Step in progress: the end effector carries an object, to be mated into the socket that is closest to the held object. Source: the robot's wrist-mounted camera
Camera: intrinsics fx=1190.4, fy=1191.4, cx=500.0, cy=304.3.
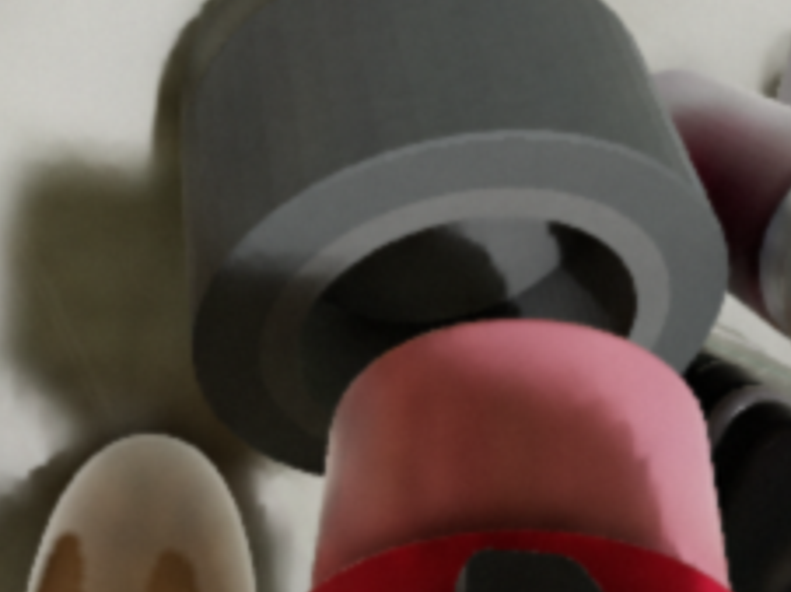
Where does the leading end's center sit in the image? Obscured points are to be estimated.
x=518, y=441
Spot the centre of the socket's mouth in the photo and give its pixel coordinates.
x=470, y=339
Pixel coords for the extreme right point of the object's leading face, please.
x=704, y=423
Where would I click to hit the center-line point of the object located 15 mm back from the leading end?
x=518, y=538
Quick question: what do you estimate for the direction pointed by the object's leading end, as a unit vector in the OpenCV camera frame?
[0.01, -0.72, 0.70]
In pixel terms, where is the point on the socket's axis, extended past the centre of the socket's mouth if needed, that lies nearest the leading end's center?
x=507, y=489
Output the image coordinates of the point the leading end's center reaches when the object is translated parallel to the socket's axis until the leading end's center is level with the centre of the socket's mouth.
x=477, y=289
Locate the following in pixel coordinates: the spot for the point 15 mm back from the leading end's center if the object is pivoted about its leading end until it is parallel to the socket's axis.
x=544, y=540
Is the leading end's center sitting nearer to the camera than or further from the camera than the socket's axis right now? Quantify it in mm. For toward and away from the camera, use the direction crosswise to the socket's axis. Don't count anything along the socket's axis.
Nearer, 11.2 mm
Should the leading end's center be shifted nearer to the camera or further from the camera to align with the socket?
Further
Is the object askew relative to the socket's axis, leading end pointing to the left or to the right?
Right
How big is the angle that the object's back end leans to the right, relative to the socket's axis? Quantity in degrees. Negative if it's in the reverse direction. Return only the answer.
-11
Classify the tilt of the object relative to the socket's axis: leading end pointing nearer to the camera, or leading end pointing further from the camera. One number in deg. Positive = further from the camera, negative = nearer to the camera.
+6
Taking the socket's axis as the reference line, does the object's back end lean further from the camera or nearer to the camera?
Nearer
